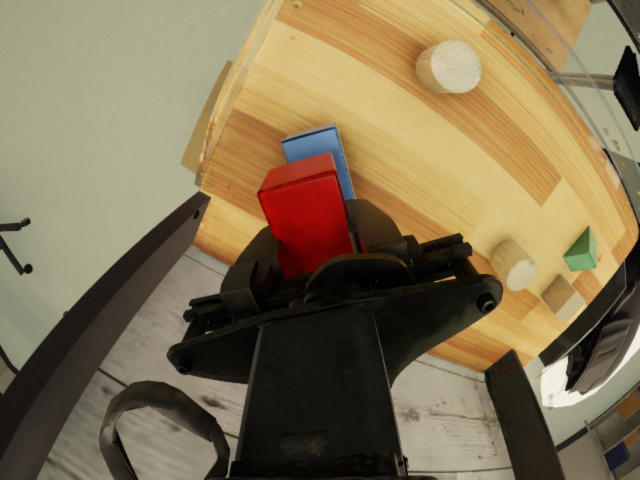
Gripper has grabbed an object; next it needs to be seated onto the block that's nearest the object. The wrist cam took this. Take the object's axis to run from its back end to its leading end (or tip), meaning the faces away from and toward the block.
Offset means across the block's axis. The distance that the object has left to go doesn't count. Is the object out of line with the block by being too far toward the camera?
No
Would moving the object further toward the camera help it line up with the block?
Yes
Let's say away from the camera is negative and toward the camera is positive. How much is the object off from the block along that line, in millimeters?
-9.3 mm
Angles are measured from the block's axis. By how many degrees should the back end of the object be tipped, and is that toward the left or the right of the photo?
5°, toward the left.
